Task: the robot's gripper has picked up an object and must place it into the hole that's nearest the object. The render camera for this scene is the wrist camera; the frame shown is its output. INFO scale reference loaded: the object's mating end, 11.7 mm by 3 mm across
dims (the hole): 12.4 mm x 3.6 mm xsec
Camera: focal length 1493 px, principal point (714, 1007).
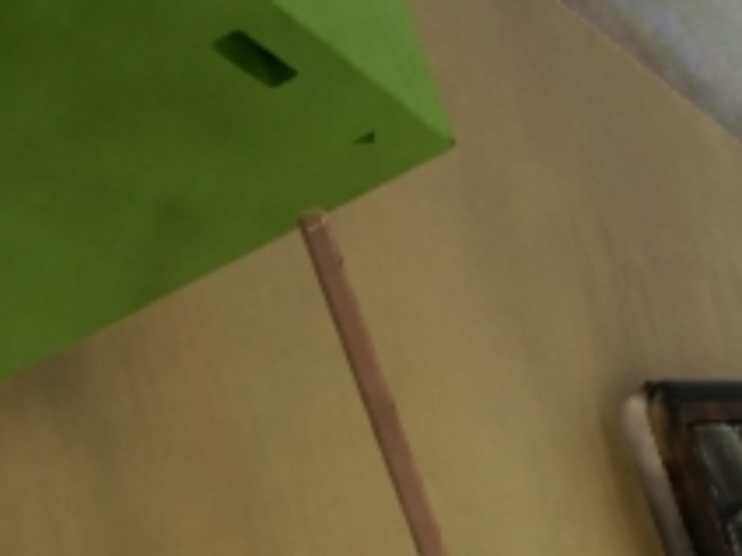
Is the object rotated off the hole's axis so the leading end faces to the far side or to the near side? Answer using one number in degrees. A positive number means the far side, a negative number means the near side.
-0.6

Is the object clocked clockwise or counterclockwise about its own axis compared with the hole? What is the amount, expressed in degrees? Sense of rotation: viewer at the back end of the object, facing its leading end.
21.8° clockwise

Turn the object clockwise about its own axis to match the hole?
No

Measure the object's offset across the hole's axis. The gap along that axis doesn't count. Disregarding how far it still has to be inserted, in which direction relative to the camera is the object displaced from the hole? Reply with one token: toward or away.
away

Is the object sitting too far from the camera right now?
Yes

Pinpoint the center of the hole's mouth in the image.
(255, 60)

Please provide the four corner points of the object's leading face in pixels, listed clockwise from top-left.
(291, 206), (320, 198), (333, 239), (307, 247)

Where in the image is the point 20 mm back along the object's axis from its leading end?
(382, 414)

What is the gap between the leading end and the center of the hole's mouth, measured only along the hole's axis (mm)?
15

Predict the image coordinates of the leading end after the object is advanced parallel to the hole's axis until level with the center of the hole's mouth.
(260, 77)

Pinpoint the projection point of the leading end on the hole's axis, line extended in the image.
(310, 210)
